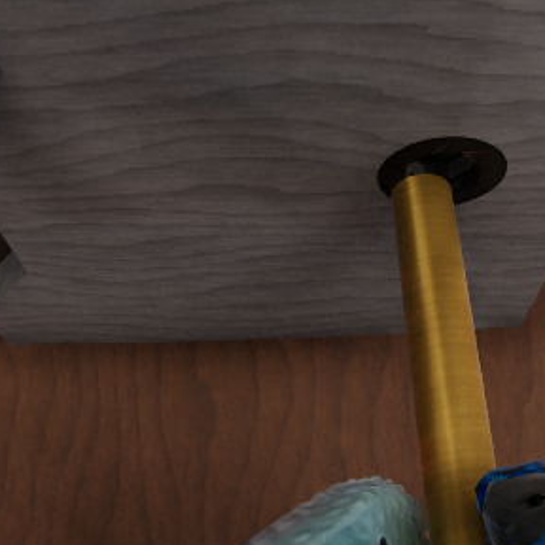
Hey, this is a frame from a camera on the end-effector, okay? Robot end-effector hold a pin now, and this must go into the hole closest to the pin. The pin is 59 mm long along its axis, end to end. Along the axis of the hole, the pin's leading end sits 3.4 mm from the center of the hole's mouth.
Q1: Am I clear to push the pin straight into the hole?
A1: No. Tilt the pin's back end 2.3° left and 8.0° farther from the camera, pivoting on its leading end. Shift the pin 3.2 mm right and 1.9 mm farther from the camera. Then guide it straight in.
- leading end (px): (420, 190)
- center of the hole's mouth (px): (442, 173)
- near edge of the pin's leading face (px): (418, 170)
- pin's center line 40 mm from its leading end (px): (460, 478)
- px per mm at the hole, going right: 7.3
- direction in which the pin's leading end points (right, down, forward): [-0.09, -0.79, 0.61]
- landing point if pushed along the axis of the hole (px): (418, 168)
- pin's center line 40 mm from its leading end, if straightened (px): (446, 492)
